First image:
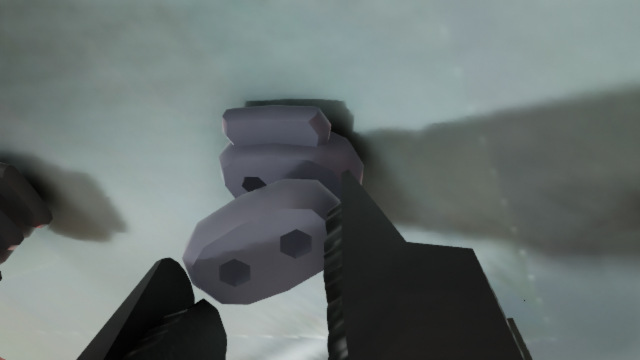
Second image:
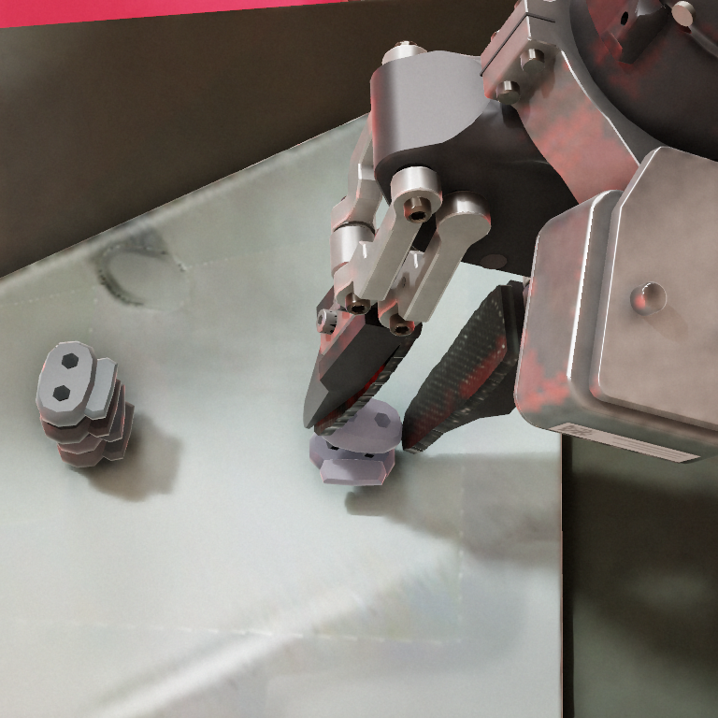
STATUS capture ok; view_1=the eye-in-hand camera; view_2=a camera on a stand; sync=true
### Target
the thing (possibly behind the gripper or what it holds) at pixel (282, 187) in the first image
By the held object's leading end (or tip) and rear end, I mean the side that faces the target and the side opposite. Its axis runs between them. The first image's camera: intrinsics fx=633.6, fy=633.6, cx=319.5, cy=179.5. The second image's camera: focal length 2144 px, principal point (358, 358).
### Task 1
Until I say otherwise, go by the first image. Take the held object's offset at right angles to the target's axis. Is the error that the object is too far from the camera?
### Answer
No
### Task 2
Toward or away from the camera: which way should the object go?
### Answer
Away from the camera
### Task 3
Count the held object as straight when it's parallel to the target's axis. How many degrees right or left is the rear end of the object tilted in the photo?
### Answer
13° right.
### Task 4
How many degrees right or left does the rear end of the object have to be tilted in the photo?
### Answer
13° left.
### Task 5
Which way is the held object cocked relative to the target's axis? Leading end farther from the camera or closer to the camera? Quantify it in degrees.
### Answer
farther, 22 degrees
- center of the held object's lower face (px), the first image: (265, 227)
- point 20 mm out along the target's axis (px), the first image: (231, 297)
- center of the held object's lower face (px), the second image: (354, 430)
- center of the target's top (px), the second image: (351, 445)
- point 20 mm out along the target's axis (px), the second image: (350, 411)
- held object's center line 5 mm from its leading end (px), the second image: (362, 421)
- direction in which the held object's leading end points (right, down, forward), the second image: [-0.41, 0.49, 0.77]
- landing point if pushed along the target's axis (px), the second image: (354, 444)
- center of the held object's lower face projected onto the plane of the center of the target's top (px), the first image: (285, 184)
